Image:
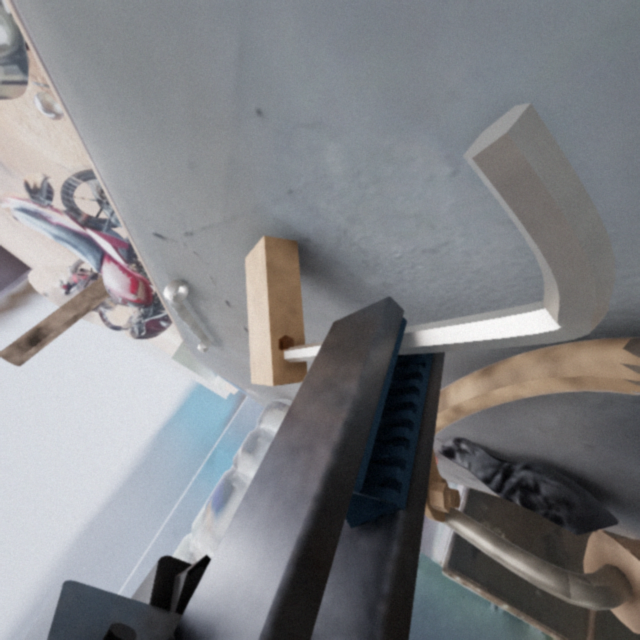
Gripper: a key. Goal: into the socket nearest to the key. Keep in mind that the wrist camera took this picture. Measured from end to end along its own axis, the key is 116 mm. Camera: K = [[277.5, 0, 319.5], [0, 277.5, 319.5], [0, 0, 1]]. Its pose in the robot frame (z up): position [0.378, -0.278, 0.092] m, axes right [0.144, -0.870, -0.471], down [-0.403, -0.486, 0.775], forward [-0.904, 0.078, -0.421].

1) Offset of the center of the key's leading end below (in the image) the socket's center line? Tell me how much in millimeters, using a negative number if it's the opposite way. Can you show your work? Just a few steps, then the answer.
Leading end at (290, 354), socket at (286, 343)
Gap along the axis ≈ 3.3 mm
Pushed straight in, it lands at (287, 355)
Its miss has a component of 11.3 px down in the image
Scale that way ≈ 2.01 px/mm
Offset = 11.3 / 2.01 = 5.6 mm
Final answer: 5.6
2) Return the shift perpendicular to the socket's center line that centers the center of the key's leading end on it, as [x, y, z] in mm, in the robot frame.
[1.5, 3.2, -4.3]
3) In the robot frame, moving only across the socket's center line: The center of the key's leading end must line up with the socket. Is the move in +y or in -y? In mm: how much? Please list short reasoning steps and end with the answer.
Move down in the image ≈ -5.6 mm, along [-0.30, -0.62, 0.73]
Move away from the camera ≈ 0.4 mm, along [-0.32, -0.66, -0.69]
y: -5.6 × -0.62 + 0.4 × -0.66 = 3.2 mm
Final answer: +y, 3.2 mm
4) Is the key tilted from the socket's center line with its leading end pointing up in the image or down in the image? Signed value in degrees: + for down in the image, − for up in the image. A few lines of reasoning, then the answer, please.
Leading end at (290, 354)
50 mm back along its center line: (351, 345)
If it were straight, that would be at (352, 347)
The difference has a component of 2.3 px up in the image
At about 3.01 px/mm, that's 2.3 / 3.01 = 0.8 mm
Its tail end leans asin(0.8 / 50) = 1° that way, so its leading end points down in the image
Final answer: 1
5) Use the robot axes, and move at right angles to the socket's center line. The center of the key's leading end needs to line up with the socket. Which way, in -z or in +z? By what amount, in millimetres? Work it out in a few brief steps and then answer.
Move down in the image ≈ -5.6 mm, along [-0.30, -0.62, 0.73]
Move away from the camera ≈ 0.4 mm, along [-0.32, -0.66, -0.69]
z: -5.6 × 0.73 + 0.4 × -0.69 = -4.4 mm
Final answer: -z, 4.4 mm
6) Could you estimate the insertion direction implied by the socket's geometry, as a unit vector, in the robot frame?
[-0.90, 0.43, 0.00]
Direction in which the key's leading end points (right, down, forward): [-0.50, 0.17, 0.85]
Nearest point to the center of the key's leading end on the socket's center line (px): (289, 343)
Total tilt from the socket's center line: 1°
